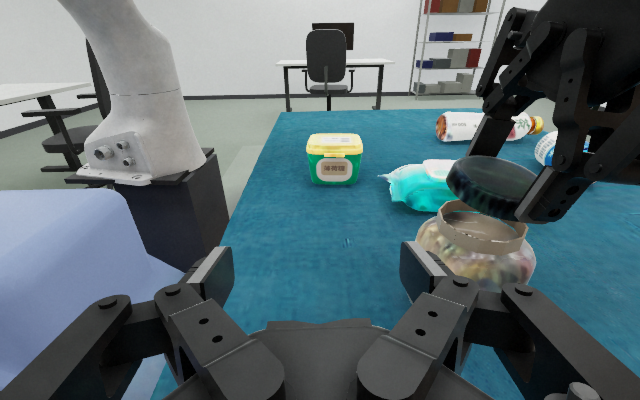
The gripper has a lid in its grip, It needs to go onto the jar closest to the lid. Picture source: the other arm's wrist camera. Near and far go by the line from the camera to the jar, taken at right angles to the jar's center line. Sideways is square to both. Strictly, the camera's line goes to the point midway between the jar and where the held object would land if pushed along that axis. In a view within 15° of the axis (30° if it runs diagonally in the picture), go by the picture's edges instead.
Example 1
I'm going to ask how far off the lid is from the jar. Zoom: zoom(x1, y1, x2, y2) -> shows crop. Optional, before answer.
zoom(430, 80, 610, 260)
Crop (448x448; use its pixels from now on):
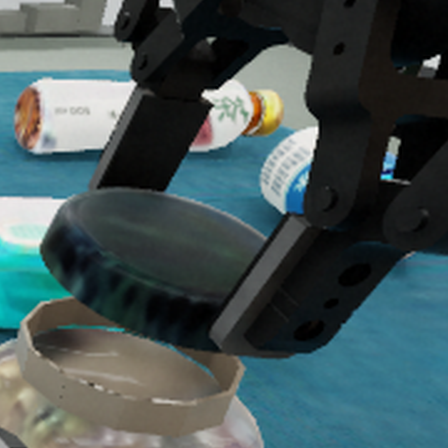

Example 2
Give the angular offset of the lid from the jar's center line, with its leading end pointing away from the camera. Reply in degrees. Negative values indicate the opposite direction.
2.5

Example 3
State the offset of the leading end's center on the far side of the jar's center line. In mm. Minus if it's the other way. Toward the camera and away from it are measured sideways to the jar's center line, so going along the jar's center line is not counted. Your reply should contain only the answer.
7.1

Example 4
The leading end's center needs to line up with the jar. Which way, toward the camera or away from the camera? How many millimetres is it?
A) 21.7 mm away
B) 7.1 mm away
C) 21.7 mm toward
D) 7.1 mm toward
D

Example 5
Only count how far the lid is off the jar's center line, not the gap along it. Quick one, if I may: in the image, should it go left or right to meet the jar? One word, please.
left

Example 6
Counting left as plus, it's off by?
-1.5 mm

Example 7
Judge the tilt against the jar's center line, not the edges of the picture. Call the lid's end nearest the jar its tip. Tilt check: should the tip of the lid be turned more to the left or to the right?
right

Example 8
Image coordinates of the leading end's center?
[153, 279]

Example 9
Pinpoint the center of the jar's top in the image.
[127, 343]

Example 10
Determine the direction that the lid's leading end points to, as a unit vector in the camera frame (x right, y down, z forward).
[-0.13, 0.78, 0.61]

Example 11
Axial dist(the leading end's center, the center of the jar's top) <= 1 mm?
no

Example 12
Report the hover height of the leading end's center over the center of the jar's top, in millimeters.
19.6

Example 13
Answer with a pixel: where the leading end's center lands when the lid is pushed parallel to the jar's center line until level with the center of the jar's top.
[136, 334]

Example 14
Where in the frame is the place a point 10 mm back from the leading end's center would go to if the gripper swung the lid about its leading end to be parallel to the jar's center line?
[163, 248]
